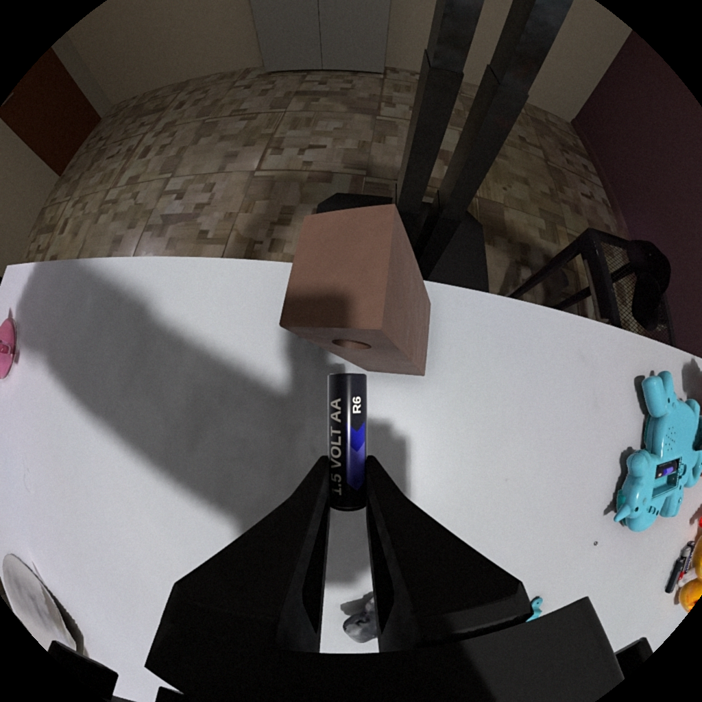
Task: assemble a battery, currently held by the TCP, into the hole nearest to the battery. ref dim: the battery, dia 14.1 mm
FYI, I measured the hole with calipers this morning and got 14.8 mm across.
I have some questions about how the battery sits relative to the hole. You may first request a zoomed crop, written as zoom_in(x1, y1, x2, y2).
zoom_in(230, 240, 480, 490)
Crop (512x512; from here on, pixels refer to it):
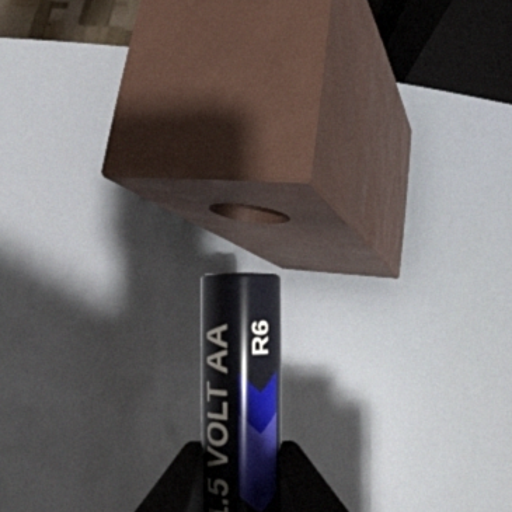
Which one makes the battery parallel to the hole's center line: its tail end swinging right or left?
left
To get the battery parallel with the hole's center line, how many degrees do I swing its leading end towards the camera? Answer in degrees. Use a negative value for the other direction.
-2
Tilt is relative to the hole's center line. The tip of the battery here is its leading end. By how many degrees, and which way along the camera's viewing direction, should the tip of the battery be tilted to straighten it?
2° away from the camera
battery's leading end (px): x=240, y=273
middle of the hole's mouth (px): x=249, y=213
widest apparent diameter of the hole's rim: 83 px
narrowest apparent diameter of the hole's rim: 17 px
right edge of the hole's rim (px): x=290, y=220
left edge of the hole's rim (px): x=208, y=207
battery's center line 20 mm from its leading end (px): x=241, y=387
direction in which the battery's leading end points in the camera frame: [0.00, -0.99, 0.14]
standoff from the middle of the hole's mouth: 10.8 mm
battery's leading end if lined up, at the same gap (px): x=240, y=273
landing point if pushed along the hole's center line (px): x=249, y=214
